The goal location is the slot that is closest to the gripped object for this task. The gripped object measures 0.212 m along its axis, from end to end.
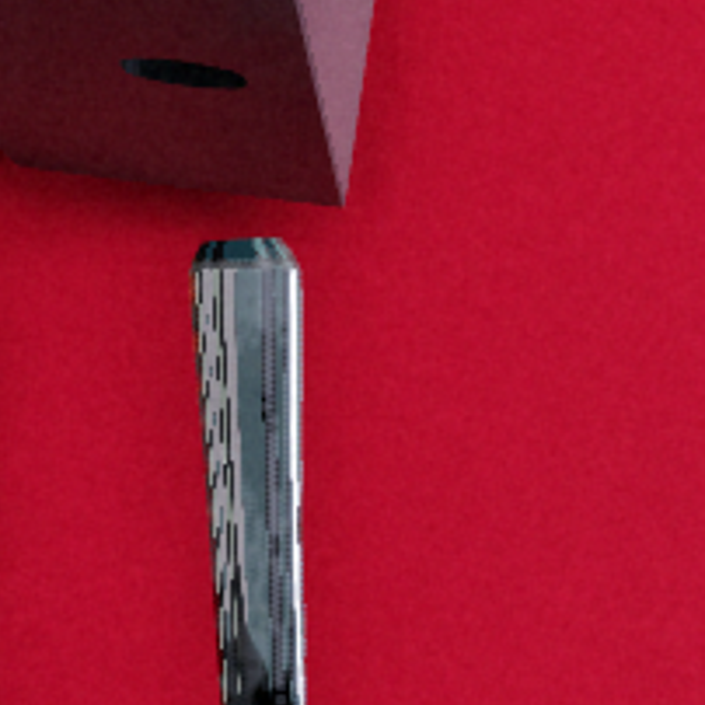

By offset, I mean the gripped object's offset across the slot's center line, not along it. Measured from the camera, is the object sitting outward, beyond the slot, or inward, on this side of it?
Inward

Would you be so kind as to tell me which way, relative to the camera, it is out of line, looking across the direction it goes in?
Toward the camera

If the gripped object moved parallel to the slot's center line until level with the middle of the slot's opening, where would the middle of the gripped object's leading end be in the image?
[261, 79]

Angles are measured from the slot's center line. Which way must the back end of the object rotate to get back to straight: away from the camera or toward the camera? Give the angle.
Toward the camera, 3°

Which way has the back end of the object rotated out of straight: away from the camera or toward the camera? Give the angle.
Away from the camera, 3°

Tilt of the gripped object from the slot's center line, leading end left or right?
left

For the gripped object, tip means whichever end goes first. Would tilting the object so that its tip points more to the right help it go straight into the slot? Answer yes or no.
yes

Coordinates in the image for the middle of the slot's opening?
[183, 73]

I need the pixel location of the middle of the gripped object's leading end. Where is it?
[243, 241]

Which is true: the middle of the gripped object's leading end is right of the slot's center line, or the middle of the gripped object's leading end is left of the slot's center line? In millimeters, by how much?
6.9 mm right

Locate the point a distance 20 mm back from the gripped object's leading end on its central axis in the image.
[250, 473]
